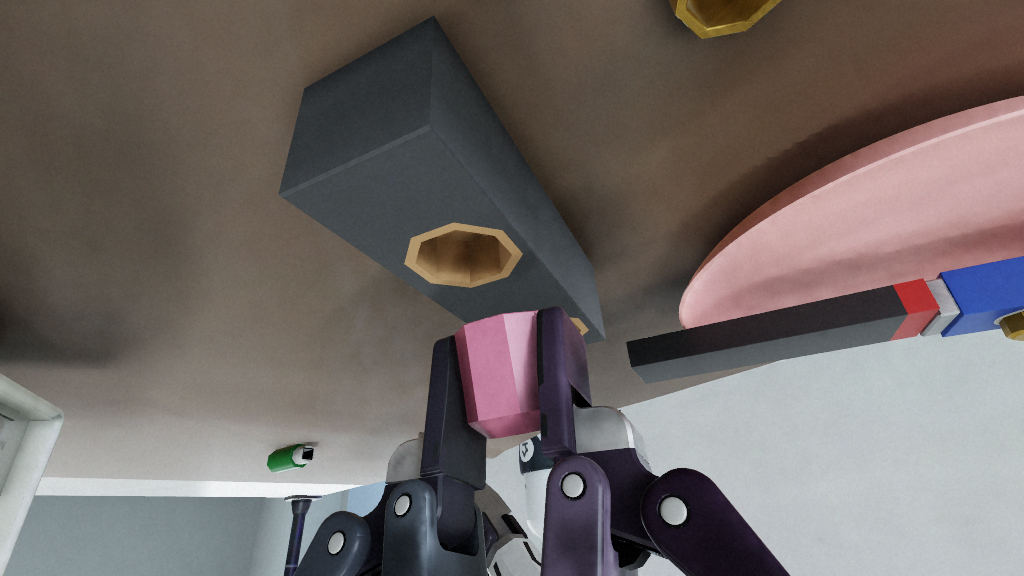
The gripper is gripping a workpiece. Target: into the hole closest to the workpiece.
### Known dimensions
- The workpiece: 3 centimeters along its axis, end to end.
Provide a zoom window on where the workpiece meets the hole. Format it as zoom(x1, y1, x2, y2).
zoom(310, 120, 670, 480)
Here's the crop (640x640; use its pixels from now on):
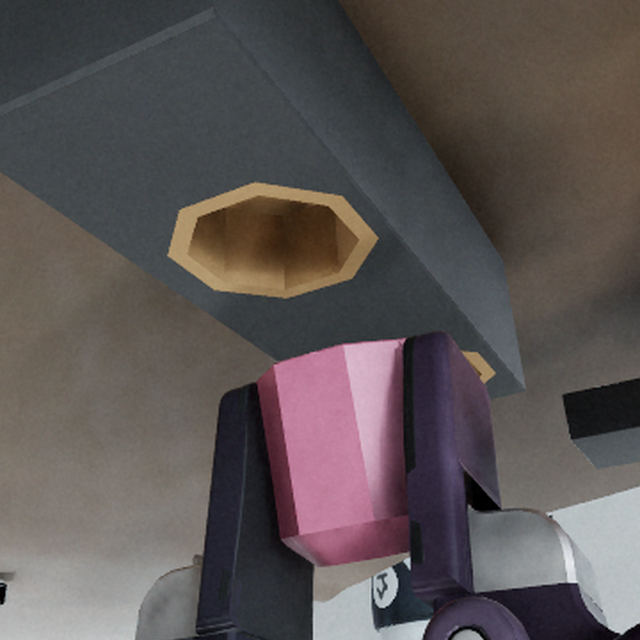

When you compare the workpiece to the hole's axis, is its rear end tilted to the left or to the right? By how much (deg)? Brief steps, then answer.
Leading end at [347, 364]
30 mm back along its center line: [381, 555]
If it were straight, that would be at [359, 554]
The difference has a component of 24.8 px to the right
At about 6.75 px/mm, that's 24.8 / 6.75 = 3.7 mm
Its rear end leans asin(3.7 / 30) = 7° that way, so its leading end points to the left
Answer: Right, 7 degrees

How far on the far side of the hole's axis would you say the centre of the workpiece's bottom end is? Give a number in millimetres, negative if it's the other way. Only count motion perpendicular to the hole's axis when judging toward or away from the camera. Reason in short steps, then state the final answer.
Leading end at [347, 364], hole at [272, 246]
Gap along the axis ≈ 26.5 mm
Pushed straight in, it lands at [338, 228]
Its miss has a component of 16.3 px nearer to the camera
Scale that way ≈ 3.07 px/mm
Offset = 16.3 / 3.07 = 5.3 mm
Answer: -5.3

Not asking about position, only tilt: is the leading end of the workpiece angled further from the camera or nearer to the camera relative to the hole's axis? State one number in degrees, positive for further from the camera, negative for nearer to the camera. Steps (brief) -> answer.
If it were straight, the workpiece would be seen about 66° from end-on
It's seen about 78° from end-on
Its rear end leans 78 - 66 = 12° further from the camera, so its leading end points nearer to the camera
Answer: -12

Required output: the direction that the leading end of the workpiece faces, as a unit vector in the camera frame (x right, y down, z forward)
[-0.18, -0.95, 0.28]
